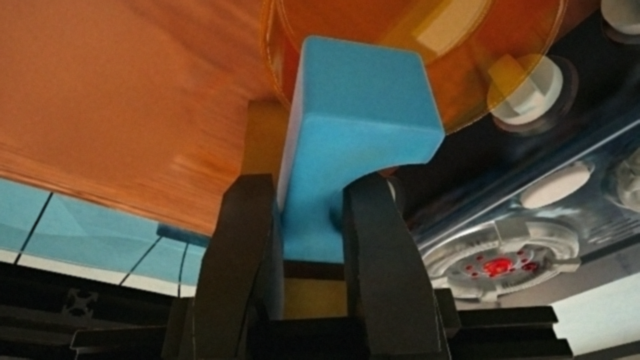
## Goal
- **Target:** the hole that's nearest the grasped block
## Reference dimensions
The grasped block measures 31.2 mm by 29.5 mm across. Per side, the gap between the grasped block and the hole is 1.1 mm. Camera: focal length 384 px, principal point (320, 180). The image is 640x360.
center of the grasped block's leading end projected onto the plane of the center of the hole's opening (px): (316, 230)
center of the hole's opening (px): (313, 237)
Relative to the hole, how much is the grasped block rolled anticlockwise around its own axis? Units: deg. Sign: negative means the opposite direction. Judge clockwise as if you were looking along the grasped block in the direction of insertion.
-1
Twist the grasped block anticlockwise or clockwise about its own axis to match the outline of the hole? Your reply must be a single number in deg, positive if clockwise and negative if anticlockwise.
-1
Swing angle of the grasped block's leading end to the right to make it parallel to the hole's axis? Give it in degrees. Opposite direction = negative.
-1
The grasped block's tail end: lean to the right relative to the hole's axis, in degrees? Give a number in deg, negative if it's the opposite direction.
-1
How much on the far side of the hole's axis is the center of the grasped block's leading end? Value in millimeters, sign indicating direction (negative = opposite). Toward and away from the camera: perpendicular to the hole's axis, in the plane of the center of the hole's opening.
3.5
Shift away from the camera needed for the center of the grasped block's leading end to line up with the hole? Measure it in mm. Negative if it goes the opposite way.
-3.5
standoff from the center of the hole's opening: 3.4 mm
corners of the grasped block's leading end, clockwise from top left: (277, 188), (356, 195), (364, 266), (273, 260)
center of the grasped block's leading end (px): (318, 225)
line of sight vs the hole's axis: 32°
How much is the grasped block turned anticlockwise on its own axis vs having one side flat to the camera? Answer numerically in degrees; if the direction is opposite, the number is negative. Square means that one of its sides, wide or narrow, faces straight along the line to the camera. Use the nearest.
18
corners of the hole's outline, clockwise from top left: (268, 197), (354, 205), (362, 281), (264, 276)
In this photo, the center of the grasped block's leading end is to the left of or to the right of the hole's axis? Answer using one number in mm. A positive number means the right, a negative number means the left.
0.2
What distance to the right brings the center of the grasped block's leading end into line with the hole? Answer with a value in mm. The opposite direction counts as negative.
-0.2
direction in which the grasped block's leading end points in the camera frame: [-0.19, 0.61, 0.77]
